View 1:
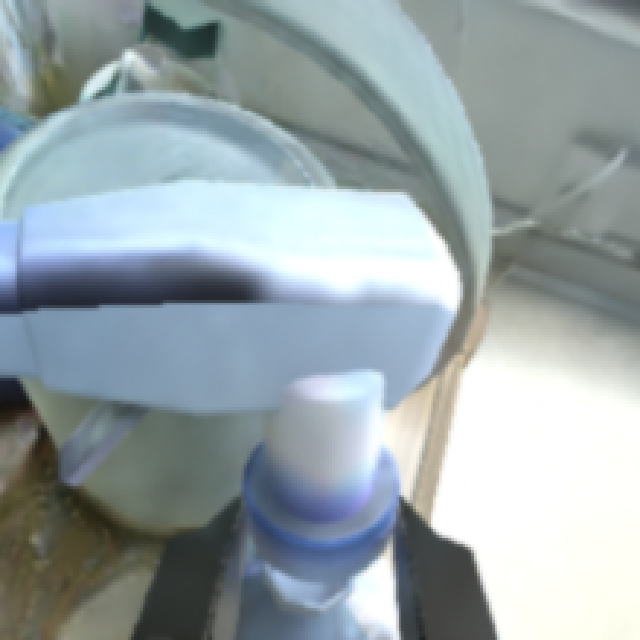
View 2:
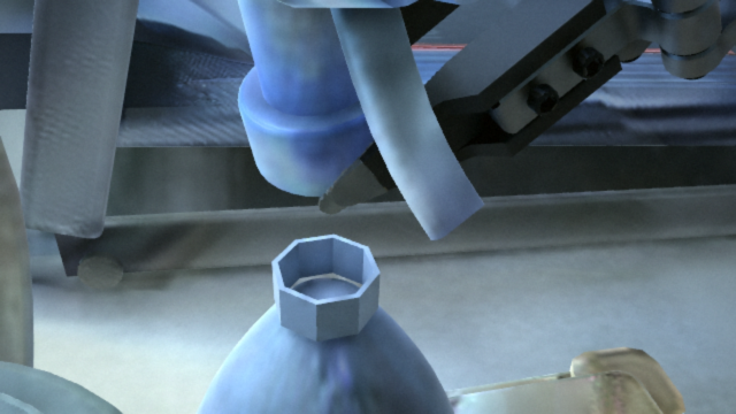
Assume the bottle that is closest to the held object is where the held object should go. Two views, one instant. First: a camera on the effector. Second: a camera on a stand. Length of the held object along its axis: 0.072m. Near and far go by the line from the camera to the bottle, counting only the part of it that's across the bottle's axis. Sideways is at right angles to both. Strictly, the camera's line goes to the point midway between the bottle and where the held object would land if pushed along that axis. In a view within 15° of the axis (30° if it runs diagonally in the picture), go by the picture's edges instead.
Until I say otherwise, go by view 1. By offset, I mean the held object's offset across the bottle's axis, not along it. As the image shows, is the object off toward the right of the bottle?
No
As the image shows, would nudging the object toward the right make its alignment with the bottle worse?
No
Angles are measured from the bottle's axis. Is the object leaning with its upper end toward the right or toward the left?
Its upper end is leaning toward the left.
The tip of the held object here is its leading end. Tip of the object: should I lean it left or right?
Left.
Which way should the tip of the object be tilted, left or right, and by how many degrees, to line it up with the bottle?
Left, 11 degrees
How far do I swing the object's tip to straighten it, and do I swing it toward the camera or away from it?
9°, away from the camera
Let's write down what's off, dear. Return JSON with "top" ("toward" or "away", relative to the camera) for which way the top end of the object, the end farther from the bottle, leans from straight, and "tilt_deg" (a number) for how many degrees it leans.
{"top": "away", "tilt_deg": 9}
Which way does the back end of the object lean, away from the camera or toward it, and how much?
Away from the camera, 9 degrees.
